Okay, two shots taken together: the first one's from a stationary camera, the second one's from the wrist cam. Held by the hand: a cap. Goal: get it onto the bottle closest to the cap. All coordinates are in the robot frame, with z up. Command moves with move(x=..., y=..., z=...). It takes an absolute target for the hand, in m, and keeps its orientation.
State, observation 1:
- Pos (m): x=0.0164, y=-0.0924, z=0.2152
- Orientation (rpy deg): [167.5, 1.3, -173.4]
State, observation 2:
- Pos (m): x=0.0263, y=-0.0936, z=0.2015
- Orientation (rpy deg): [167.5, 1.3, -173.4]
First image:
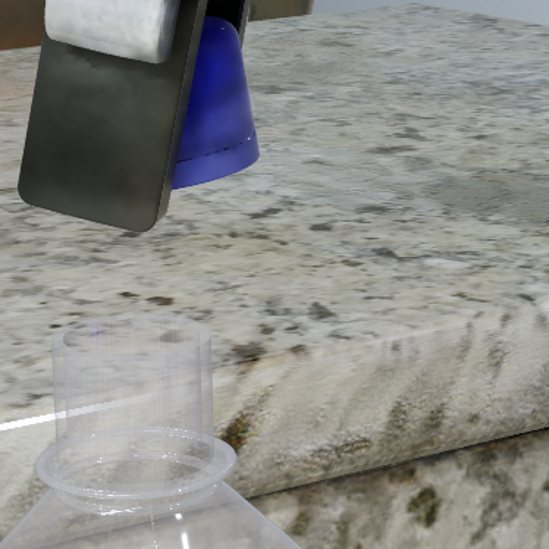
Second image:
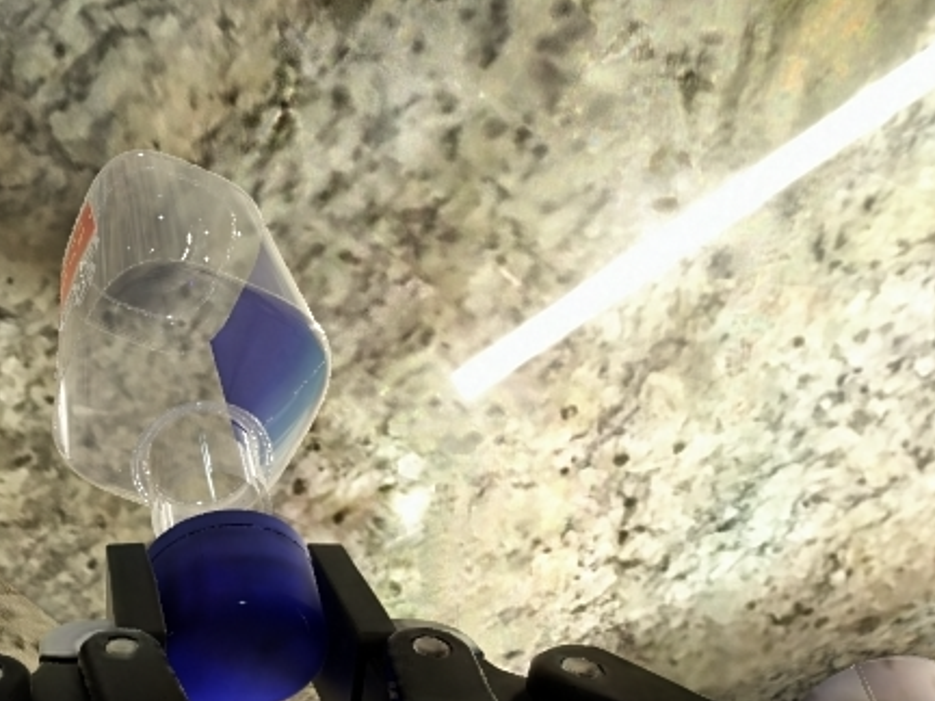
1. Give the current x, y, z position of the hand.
x=0.0263, y=-0.0936, z=0.2015

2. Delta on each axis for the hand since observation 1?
x=0.0099, y=-0.0012, z=-0.0137

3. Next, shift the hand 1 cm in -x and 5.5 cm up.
move(x=0.0163, y=-0.0936, z=0.2565)
